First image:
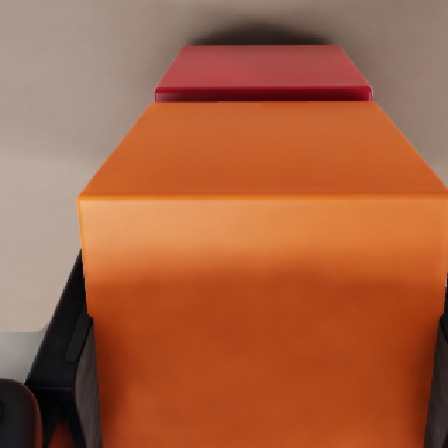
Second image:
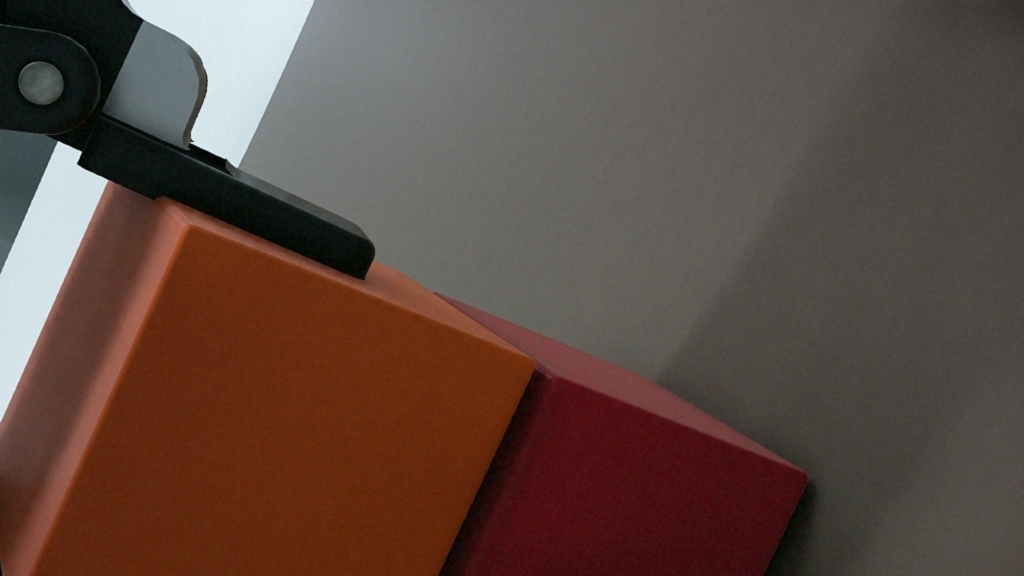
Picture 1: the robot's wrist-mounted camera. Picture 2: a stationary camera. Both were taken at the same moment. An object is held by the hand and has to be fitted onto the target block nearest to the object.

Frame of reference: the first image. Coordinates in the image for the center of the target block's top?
(263, 188)
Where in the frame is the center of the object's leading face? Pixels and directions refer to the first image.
(263, 205)
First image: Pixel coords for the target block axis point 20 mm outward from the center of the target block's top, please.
(265, 234)
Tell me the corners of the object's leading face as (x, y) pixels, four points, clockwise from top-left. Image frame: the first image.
(149, 101), (377, 100), (366, 300), (160, 300)
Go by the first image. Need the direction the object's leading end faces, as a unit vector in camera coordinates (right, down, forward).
[0.00, -0.26, 0.97]
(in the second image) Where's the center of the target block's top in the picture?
(415, 473)
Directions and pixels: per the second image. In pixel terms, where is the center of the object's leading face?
(394, 460)
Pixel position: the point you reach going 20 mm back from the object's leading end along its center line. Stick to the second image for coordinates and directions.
(274, 423)
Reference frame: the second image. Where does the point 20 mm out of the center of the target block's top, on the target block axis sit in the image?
(294, 435)
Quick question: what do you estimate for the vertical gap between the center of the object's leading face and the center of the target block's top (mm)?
3
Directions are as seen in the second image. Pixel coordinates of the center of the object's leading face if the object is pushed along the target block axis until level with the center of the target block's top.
(409, 465)
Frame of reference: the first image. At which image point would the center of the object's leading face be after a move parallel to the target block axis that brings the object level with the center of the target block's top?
(263, 200)
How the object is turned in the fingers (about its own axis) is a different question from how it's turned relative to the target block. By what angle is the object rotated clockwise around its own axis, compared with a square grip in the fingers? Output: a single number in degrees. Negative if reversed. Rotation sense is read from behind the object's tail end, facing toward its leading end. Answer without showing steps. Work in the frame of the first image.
-1
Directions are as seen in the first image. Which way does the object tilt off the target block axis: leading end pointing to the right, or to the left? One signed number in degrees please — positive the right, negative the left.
0
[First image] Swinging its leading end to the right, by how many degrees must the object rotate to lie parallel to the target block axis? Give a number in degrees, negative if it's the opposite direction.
0
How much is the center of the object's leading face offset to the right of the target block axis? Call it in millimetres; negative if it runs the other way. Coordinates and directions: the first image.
0
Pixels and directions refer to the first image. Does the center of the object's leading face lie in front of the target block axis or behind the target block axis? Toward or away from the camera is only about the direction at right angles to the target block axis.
Behind
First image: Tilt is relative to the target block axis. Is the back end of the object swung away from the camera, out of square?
No
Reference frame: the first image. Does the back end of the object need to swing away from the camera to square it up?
Yes
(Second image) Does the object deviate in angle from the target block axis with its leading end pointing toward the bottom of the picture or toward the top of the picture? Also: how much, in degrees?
0 degrees
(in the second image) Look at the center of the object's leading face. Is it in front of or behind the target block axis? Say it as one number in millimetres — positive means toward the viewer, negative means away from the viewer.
-3
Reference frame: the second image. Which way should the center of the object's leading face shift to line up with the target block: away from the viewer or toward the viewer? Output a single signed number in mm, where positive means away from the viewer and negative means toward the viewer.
-3
